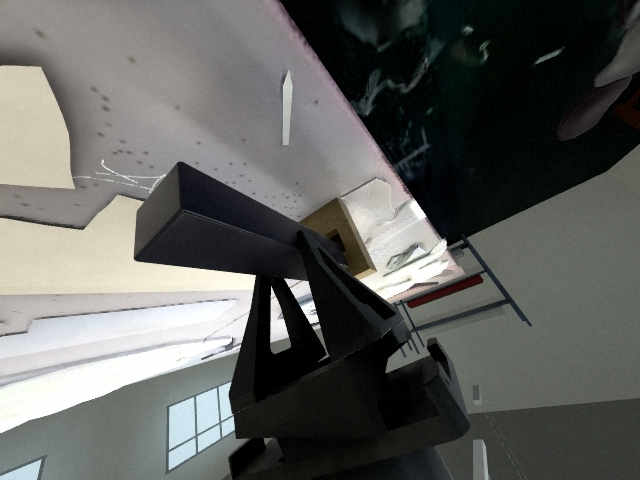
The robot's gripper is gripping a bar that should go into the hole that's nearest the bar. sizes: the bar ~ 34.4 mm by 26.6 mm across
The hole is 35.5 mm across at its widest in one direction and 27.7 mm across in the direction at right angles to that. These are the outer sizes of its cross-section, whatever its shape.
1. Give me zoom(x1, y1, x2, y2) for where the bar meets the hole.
zoom(230, 180, 400, 350)
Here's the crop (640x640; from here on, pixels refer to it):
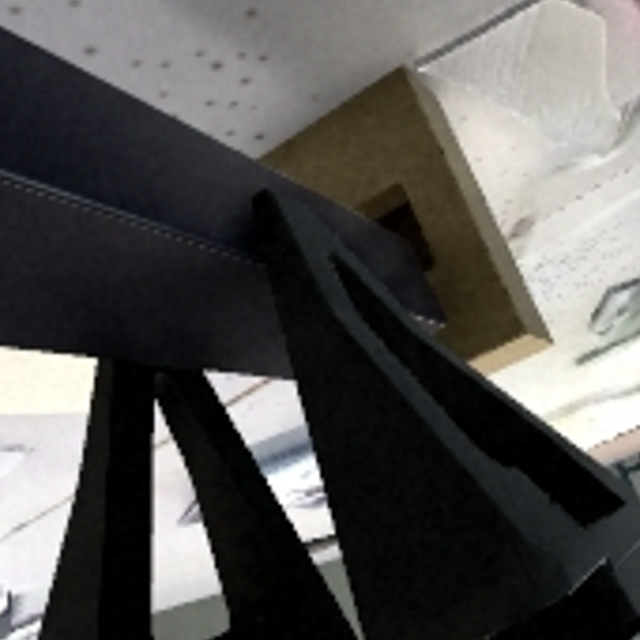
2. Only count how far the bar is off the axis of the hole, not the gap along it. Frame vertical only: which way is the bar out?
Toward the bottom
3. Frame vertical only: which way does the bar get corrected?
Toward the top
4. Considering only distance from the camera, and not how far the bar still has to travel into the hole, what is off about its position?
It is too close to the camera
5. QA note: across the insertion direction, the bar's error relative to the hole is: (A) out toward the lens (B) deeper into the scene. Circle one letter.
A
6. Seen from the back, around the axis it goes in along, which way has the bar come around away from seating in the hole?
Counterclockwise
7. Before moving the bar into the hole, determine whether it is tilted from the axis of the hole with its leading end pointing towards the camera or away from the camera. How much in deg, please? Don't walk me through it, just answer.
0°
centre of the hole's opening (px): (365, 251)
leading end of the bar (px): (375, 312)
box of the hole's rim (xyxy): [301, 180, 437, 322]
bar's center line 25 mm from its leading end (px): (326, 297)
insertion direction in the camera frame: [0.50, 0.24, 0.83]
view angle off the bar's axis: 28°
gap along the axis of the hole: 6 mm
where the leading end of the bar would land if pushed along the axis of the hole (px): (385, 315)
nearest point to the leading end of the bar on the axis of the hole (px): (354, 246)
